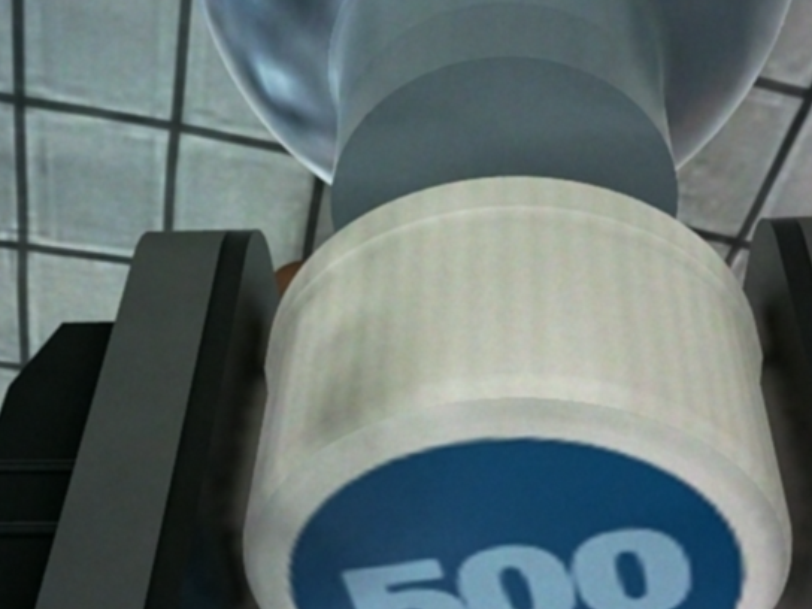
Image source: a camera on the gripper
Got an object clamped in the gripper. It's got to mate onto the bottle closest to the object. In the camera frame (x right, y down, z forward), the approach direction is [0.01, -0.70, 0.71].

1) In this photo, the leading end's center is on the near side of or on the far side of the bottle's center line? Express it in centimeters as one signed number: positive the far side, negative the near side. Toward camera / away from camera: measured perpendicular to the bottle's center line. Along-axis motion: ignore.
0.2
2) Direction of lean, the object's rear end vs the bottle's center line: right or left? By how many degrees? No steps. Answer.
1° left
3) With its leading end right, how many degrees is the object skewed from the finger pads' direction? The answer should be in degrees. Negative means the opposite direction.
0
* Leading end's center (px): x=511, y=374
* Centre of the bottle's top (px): x=503, y=213
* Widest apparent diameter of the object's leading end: 488 px
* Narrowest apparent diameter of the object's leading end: 351 px
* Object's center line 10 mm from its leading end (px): x=513, y=492
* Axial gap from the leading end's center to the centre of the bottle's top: 1.5 cm
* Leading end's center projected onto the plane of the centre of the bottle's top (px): x=506, y=234
